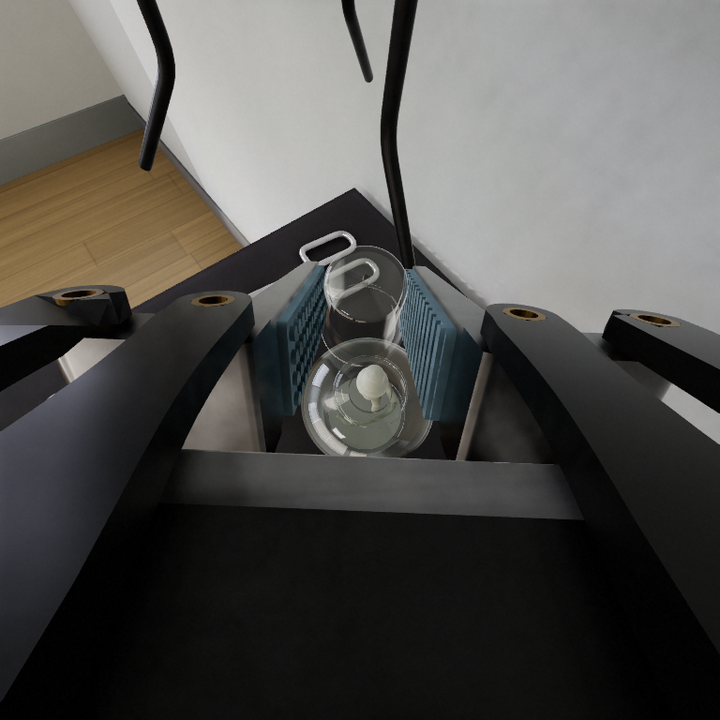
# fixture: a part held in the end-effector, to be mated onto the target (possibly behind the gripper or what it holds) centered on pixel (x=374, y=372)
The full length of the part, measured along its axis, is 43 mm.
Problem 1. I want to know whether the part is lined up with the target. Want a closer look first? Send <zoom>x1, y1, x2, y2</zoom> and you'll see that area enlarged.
<zoom>280, 240, 420, 380</zoom>
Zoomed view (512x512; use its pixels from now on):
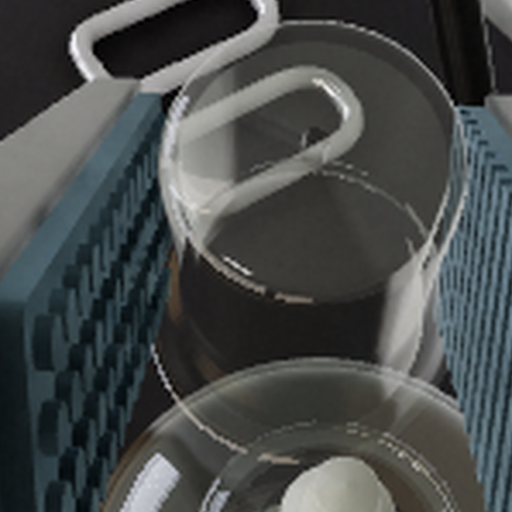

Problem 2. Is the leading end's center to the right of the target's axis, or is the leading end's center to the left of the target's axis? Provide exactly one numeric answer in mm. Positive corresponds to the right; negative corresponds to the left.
-9.0

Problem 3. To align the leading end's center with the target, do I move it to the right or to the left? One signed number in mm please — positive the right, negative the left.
9.0

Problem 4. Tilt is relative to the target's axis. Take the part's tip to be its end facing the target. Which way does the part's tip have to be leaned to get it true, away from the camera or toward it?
Toward

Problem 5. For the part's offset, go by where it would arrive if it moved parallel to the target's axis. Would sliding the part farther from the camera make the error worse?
Yes

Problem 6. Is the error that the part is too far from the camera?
Yes
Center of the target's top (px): [346, 485]
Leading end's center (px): [302, 314]
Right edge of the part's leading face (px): [455, 339]
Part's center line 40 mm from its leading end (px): [314, 156]
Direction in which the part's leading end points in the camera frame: [-0.01, 0.19, 0.98]
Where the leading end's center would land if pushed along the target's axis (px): [292, 427]
